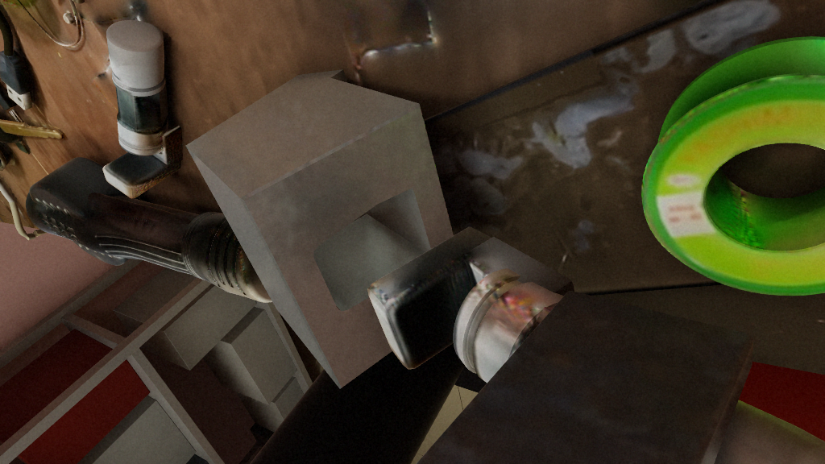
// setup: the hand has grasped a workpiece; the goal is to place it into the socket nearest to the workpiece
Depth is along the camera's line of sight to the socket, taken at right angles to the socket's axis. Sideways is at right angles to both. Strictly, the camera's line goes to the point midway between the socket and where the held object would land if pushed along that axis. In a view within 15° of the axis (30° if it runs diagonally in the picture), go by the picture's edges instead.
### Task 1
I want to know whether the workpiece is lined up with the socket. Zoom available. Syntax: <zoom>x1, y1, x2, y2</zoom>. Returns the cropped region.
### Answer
<zoom>200, 80, 570, 450</zoom>
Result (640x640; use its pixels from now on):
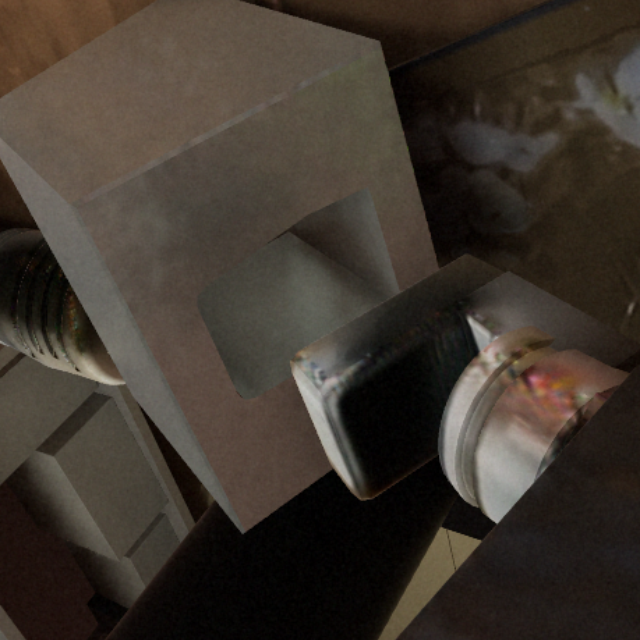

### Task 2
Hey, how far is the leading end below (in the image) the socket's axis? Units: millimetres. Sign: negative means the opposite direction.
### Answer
-0.3

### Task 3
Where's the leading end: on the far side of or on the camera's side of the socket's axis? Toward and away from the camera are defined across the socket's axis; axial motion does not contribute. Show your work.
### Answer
Leading end at (393, 359), socket at (305, 297)
Gap along the axis ≈ 24.6 mm
Pushed straight in, it lands at (292, 284)
Its miss has a component of 18.1 px towards the camera
Scale that way ≈ 5.43 px/mm
Offset = 18.1 / 5.43 = 3.3 mm
Answer: camera's side

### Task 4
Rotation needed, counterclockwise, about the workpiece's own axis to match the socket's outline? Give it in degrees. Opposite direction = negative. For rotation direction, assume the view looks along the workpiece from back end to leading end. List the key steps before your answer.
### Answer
Across its leading end, its midline runs from (304, 412) to (475, 309)
Matched to the socket, that would run from (306, 415) to (474, 307)
So it's rolled about 2° clockwise
Answer: 2

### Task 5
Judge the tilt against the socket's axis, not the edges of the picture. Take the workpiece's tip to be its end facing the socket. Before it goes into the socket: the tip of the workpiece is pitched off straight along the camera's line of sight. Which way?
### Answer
Away from the lens

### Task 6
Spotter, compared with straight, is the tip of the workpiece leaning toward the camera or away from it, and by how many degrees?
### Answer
Away from the camera, 6°

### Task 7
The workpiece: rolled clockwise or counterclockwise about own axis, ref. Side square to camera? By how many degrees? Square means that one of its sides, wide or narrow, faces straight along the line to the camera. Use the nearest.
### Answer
28 degrees clockwise

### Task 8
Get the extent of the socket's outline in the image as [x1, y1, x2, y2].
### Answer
[197, 186, 402, 397]

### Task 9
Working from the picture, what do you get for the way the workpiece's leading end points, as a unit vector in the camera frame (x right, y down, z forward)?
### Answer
[-0.50, -0.30, 0.81]

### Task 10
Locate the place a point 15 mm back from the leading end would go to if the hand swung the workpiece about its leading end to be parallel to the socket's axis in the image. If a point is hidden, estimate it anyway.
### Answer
(473, 418)

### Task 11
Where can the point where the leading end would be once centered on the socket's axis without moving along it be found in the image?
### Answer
(407, 372)
